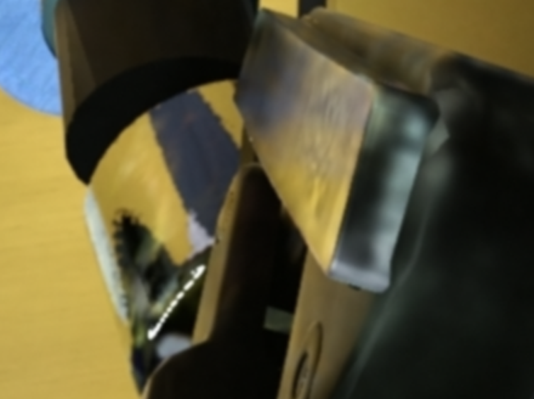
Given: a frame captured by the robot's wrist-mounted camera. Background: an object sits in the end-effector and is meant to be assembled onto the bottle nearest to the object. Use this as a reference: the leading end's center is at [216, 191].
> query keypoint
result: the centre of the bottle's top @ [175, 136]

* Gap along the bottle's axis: 12.4 mm
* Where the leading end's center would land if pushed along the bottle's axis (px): [202, 128]
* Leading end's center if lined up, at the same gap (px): [187, 199]

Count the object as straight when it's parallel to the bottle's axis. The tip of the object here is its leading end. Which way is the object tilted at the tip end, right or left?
Left

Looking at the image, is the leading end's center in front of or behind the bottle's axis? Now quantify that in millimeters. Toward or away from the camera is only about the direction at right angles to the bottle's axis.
0.5 mm in front

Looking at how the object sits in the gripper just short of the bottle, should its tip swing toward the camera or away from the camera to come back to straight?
Its tip should swing 8.2° toward the camera.

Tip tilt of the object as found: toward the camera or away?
As found, the tip is tilted 8.2° away from the camera.
